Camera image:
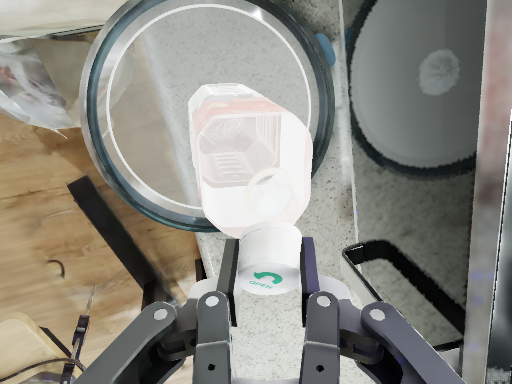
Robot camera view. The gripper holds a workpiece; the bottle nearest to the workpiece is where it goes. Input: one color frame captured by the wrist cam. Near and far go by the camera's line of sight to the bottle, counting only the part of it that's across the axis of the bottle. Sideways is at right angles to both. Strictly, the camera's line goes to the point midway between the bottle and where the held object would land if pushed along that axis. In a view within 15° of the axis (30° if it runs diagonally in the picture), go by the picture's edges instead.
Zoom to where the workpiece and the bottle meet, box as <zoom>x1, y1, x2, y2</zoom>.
<zoom>210, 140, 360, 290</zoom>
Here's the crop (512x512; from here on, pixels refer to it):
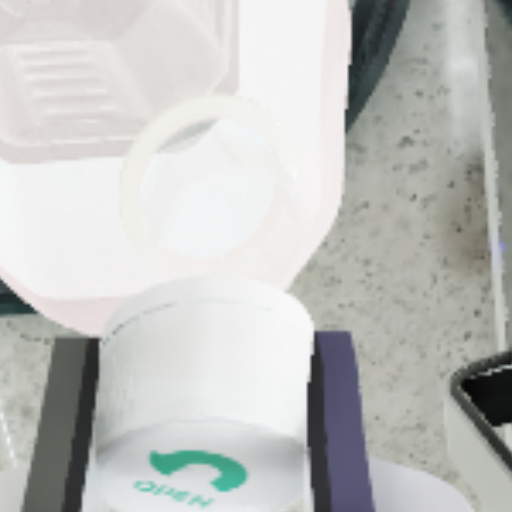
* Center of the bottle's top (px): x=236, y=239
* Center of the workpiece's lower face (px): x=207, y=338
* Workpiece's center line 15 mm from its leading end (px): x=206, y=428
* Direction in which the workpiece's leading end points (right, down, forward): [0.03, -0.73, 0.68]
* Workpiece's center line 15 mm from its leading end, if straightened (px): x=232, y=391
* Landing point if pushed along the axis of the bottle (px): x=183, y=288
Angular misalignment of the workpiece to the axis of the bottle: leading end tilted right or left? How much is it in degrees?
Right, 22°
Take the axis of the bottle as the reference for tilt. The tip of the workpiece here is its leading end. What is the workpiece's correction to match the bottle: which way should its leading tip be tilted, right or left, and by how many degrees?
Left, 22 degrees
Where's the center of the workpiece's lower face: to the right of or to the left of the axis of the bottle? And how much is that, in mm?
Left, 10.9 mm
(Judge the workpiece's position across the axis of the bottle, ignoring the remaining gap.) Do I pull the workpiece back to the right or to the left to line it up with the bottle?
right
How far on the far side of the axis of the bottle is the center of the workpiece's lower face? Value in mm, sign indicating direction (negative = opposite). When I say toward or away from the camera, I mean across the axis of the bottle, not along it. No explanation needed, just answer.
+3.3
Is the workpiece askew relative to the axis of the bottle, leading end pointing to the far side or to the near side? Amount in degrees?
Near side, 19°
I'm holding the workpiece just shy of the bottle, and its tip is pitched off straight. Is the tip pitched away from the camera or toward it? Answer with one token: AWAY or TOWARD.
TOWARD
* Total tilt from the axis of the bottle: 29°
